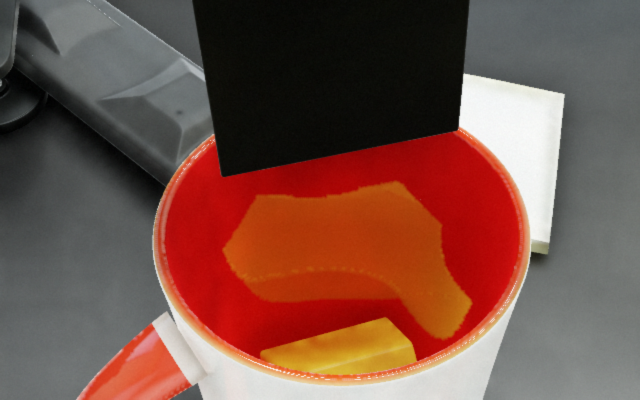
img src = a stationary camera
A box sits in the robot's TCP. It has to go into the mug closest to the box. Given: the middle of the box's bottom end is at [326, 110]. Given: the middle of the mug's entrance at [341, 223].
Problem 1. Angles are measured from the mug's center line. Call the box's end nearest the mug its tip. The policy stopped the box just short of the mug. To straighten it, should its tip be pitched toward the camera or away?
Its tip should be pitched toward the camera.
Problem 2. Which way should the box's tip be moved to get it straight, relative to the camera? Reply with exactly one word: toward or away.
toward
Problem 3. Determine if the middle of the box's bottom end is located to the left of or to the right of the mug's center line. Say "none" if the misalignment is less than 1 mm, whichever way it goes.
left
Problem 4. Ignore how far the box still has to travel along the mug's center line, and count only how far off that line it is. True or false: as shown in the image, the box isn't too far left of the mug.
False
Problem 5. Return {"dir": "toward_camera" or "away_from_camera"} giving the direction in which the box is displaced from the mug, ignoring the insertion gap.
{"dir": "away_from_camera"}
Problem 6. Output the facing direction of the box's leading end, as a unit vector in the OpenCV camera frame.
[0.01, 0.63, 0.77]
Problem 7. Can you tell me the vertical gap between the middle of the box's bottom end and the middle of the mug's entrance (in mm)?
26
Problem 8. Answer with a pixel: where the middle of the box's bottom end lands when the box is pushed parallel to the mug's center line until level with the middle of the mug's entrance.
[327, 187]
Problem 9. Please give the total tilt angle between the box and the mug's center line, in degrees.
2
